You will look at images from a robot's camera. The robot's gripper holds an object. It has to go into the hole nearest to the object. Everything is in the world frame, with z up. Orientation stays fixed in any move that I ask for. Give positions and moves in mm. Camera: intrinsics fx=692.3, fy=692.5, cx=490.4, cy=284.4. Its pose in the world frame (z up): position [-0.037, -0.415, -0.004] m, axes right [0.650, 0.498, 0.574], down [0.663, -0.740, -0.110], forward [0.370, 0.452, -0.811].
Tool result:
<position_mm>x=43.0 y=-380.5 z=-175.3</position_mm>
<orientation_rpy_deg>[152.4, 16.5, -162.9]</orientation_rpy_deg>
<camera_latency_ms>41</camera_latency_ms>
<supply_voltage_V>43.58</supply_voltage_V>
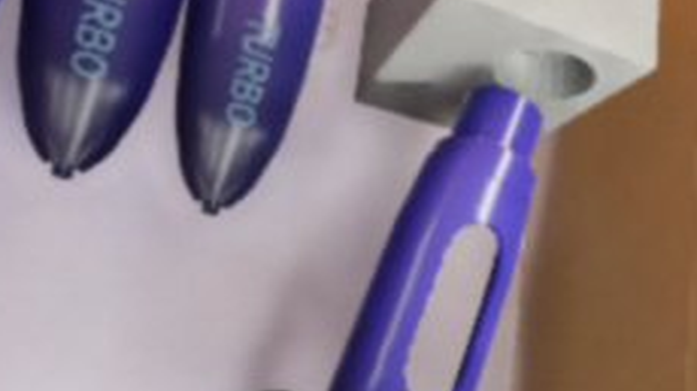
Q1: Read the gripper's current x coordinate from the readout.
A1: 43.0

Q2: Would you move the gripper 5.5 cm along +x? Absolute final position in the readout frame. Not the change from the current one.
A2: x=98.0 y=-380.5 z=-175.3
